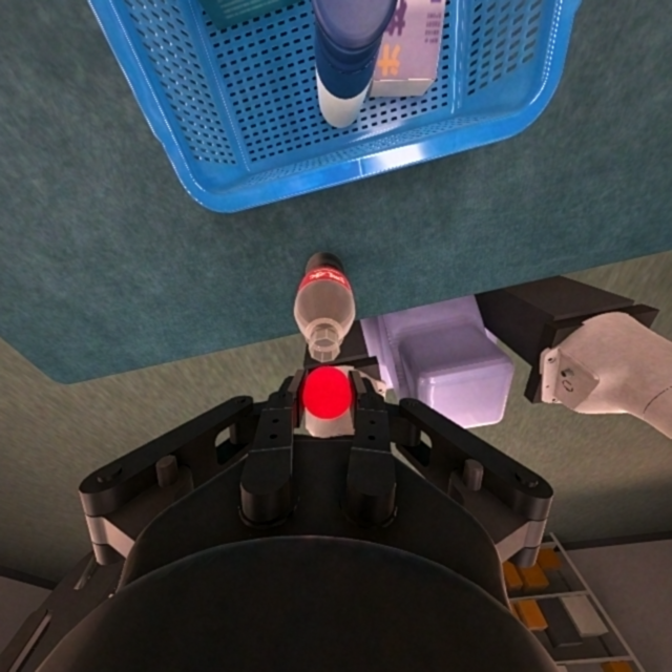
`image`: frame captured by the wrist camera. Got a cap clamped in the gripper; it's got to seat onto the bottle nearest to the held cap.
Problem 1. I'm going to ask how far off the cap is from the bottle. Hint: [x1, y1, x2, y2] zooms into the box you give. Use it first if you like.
[270, 330, 380, 440]
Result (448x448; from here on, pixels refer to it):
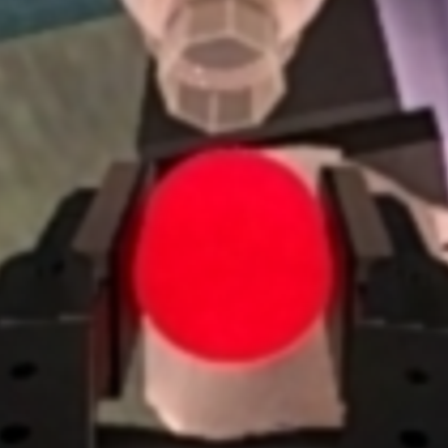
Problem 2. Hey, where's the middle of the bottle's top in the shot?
(221, 83)
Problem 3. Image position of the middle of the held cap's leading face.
(234, 229)
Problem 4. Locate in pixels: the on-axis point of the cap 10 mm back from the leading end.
(233, 259)
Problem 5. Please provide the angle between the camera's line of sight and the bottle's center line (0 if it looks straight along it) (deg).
35
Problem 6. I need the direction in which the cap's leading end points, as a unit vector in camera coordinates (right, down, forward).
[-0.03, -0.25, 0.97]
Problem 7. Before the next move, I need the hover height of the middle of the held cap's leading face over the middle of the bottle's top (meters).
0.0306
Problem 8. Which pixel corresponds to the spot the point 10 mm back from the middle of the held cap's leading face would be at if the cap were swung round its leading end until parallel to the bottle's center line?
(233, 275)
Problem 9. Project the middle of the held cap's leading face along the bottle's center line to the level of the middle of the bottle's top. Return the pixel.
(235, 115)
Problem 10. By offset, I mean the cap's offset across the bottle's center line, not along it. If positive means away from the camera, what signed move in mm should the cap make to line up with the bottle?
-7.5 mm
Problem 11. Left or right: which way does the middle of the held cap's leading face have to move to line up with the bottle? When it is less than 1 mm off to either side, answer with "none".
left
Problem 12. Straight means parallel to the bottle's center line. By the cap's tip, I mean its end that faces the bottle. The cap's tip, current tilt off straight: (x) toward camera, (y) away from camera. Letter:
y
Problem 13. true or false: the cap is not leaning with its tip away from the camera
false
